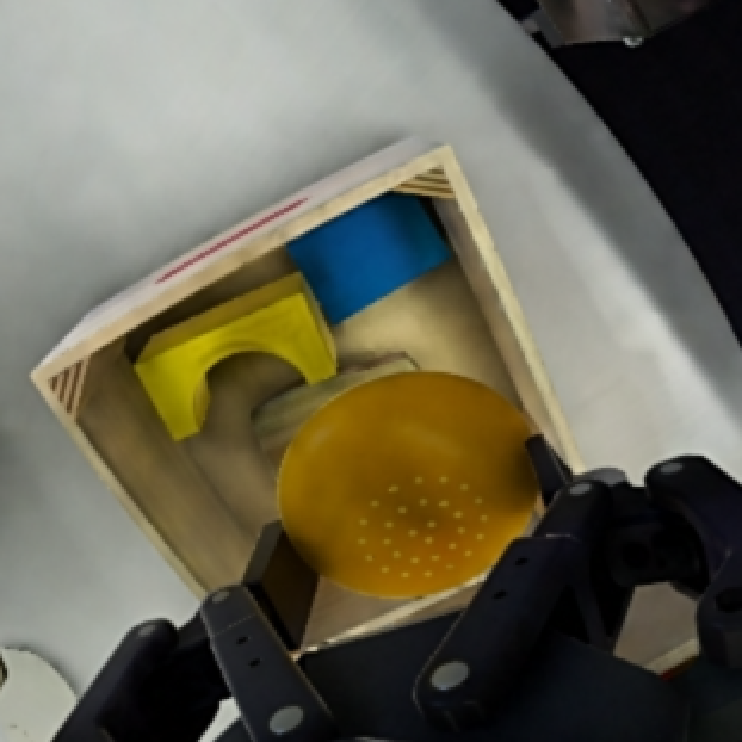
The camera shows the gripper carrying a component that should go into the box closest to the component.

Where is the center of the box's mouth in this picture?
(336, 457)
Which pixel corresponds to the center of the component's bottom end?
(408, 482)
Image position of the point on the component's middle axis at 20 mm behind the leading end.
(423, 529)
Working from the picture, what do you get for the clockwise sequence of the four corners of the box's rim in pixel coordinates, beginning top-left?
(45, 380), (441, 164), (592, 516), (269, 665)
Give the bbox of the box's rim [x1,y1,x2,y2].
[45, 164, 592, 665]
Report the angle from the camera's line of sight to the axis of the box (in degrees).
29°
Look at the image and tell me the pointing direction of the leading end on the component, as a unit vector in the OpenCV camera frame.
[-0.22, -0.47, 0.85]
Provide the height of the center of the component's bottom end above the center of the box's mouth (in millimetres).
15.0 mm
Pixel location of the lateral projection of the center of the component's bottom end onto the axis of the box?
(338, 484)
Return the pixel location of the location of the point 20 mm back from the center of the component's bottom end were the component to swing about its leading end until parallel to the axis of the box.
(420, 523)
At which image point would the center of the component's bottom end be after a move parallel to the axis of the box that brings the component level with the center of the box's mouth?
(401, 456)
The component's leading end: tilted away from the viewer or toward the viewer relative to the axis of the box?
Toward
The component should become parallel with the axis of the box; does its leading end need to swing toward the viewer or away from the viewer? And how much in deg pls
Away, 6°
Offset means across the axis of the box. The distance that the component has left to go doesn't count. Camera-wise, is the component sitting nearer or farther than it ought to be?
farther
